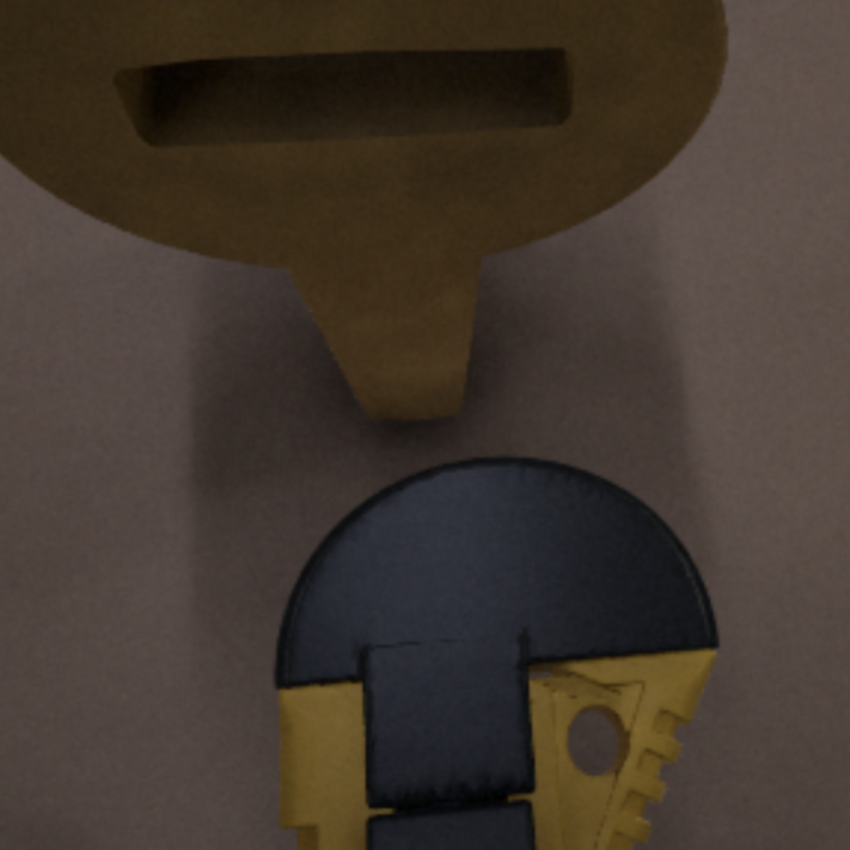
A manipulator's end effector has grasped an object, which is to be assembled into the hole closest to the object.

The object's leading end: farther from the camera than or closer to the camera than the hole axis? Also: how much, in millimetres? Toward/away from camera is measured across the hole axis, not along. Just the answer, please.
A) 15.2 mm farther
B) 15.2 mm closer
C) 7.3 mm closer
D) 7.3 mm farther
A

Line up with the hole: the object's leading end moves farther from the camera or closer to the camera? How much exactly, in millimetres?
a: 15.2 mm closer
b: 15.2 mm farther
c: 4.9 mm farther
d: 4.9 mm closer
a

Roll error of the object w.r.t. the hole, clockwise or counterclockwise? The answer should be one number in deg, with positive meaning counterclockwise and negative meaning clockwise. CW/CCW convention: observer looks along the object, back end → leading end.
-1

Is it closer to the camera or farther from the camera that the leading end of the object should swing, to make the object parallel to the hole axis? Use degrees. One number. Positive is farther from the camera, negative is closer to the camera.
6
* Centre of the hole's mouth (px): x=352, y=97
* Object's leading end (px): x=486, y=465
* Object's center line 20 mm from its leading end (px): x=501, y=683
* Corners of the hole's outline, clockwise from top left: x=104, y=63, x=576, y=41, x=570, y=127, x=144, y=150
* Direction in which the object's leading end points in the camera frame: [-0.09, -0.92, 0.37]
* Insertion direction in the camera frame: [-0.09, -0.88, 0.47]
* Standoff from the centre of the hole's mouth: 32.4 mm
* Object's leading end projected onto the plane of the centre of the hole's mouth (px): x=469, y=178
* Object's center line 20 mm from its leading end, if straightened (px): x=499, y=680
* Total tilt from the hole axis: 6°
